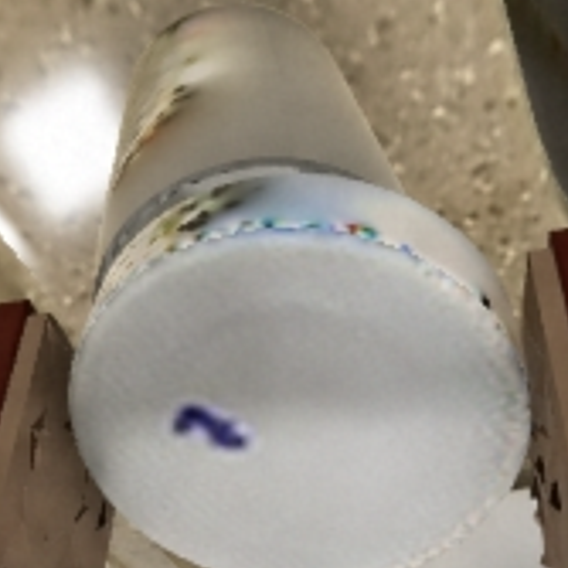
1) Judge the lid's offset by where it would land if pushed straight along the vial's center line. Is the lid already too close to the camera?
Yes
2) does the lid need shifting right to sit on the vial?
no
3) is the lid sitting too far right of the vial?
yes
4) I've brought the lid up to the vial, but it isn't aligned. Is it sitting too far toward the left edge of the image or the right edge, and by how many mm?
The right edge, 2.7 mm
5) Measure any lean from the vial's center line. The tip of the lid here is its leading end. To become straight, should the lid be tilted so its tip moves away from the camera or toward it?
It should be tilted so its tip moves toward the camera.
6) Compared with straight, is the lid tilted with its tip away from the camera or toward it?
It's tilted with its tip away from the camera.
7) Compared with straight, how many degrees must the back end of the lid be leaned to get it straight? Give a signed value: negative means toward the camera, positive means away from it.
+7°
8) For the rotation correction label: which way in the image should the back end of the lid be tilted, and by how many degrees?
Right, 9°
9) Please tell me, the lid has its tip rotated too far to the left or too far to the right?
Too far to the right.
